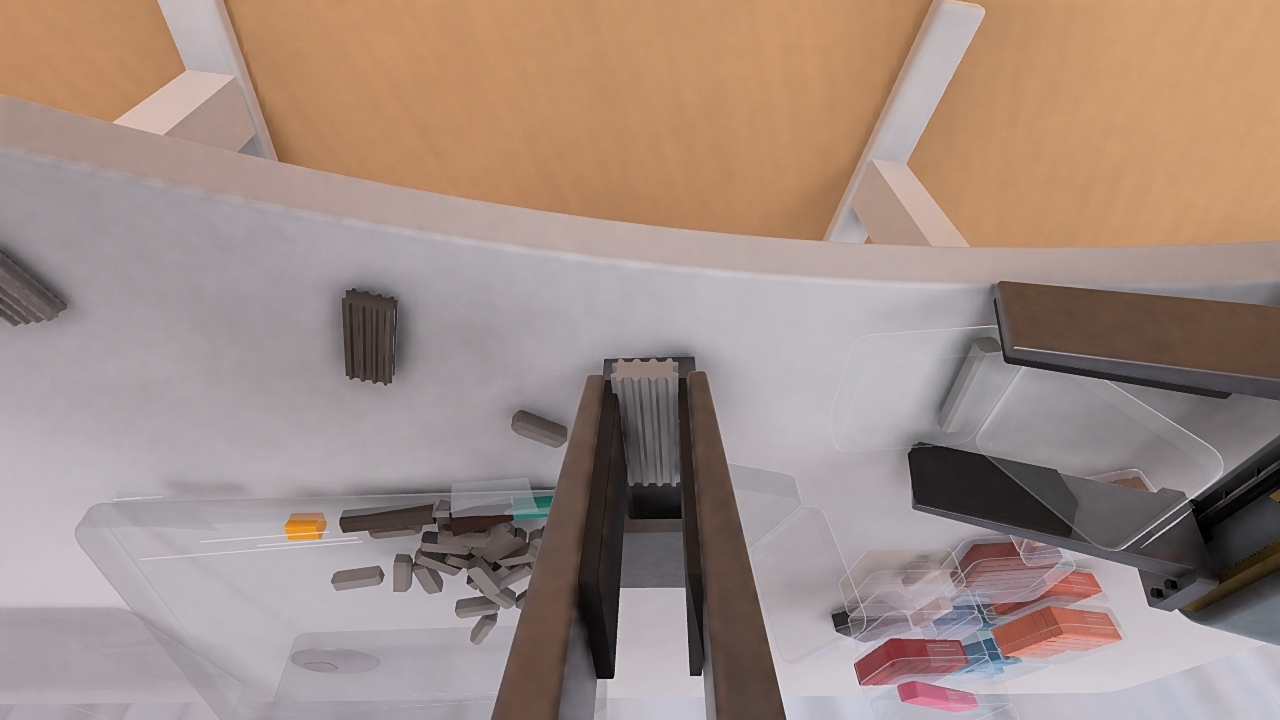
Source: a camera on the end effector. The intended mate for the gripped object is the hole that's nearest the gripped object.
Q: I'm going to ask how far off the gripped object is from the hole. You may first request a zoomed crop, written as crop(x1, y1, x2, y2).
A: crop(570, 320, 790, 540)
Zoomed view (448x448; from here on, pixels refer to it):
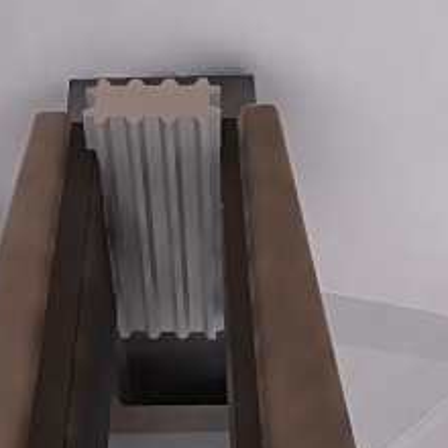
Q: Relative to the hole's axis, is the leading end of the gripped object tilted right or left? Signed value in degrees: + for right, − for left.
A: 0.4
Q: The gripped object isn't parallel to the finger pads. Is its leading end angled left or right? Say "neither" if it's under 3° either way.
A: neither
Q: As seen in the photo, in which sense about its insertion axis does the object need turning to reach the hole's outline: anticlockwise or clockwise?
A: anticlockwise
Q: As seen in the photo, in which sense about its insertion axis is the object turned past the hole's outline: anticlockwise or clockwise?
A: clockwise
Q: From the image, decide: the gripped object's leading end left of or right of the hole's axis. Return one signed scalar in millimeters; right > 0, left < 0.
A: -0.6
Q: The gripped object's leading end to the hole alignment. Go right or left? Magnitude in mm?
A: Right, 0.6 mm
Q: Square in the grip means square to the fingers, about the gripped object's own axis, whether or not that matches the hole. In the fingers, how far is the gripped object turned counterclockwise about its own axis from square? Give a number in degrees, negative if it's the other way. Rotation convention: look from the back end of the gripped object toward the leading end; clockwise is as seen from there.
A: -2.4
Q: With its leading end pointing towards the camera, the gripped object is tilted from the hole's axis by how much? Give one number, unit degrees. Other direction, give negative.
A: 6.2
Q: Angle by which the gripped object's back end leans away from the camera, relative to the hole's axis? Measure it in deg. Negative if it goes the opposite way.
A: 6.2
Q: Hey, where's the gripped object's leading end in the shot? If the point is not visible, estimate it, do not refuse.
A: (168, 315)
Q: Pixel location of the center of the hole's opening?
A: (176, 371)
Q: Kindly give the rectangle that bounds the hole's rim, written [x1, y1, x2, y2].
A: [111, 337, 242, 406]
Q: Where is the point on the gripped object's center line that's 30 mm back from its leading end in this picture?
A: (155, 142)
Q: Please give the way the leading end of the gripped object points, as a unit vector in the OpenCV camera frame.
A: [0.06, 0.76, 0.65]
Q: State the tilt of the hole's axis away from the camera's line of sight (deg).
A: 28.6°
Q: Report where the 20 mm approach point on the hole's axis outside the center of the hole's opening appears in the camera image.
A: (171, 289)
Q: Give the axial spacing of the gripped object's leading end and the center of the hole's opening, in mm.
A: 14.2 mm
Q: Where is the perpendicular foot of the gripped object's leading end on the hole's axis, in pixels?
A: (172, 314)
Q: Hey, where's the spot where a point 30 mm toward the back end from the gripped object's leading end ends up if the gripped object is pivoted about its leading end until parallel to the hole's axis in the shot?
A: (158, 164)
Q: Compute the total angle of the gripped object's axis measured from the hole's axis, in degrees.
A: 6.2°
